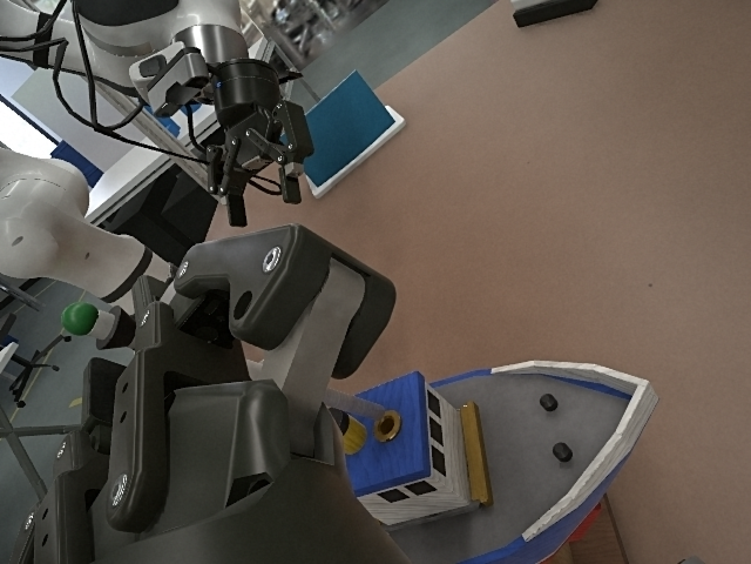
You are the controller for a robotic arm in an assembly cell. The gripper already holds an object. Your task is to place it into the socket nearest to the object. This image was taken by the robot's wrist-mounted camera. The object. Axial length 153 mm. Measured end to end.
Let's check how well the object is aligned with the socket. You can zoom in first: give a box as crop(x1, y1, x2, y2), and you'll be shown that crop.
crop(320, 360, 440, 480)
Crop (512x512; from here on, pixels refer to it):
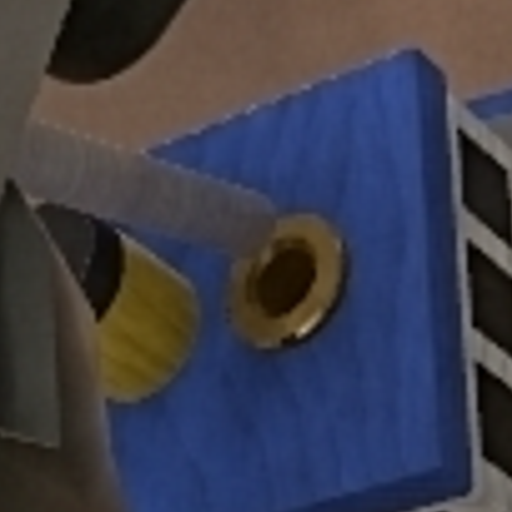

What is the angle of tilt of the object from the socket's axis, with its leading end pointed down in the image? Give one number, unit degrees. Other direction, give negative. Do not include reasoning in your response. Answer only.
-14

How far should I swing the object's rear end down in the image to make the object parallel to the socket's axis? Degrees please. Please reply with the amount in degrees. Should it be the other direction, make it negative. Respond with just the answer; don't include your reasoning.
-14

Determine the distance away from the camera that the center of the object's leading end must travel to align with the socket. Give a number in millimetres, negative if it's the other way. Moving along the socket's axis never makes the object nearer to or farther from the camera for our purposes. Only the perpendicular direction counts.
-4.3

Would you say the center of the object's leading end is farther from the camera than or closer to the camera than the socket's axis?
Farther

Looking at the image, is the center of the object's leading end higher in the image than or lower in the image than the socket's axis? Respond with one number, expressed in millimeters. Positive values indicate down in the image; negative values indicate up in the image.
-3.1
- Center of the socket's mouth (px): [281, 277]
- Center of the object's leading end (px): [261, 229]
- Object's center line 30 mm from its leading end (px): [82, 173]
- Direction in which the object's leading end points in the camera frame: [0.67, 0.38, 0.64]
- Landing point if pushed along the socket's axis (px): [275, 240]
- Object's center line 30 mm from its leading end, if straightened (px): [108, 111]
